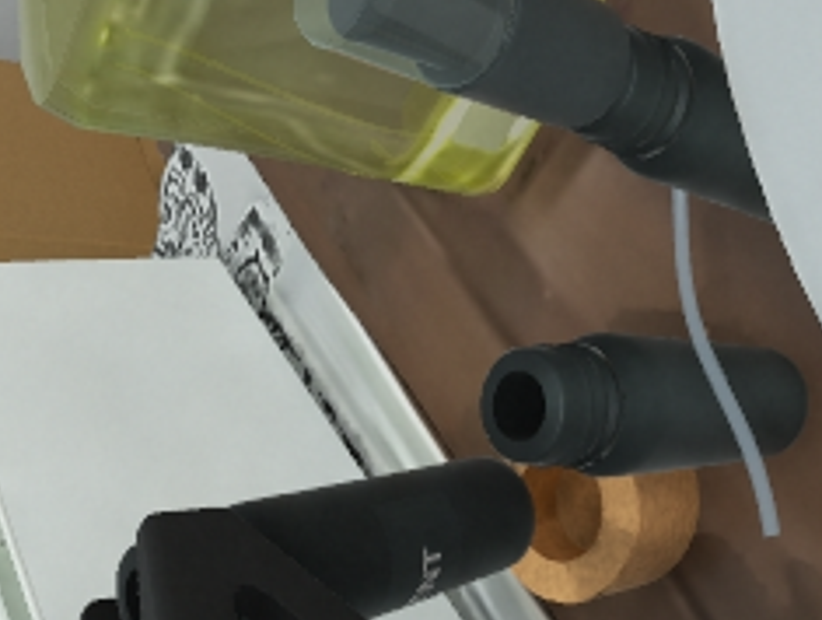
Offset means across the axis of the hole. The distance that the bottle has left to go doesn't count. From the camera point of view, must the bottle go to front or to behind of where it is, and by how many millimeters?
To behind, 1.8 mm
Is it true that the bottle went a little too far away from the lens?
No
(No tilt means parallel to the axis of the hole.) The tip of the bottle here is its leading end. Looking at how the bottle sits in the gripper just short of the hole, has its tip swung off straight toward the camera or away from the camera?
Its tip has swung 7° away from the camera.
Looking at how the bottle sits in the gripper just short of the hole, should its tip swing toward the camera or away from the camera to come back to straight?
Its tip should swing 7° toward the camera.
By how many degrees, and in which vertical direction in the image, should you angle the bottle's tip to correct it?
5° down
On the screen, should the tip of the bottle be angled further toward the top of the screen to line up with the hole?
No
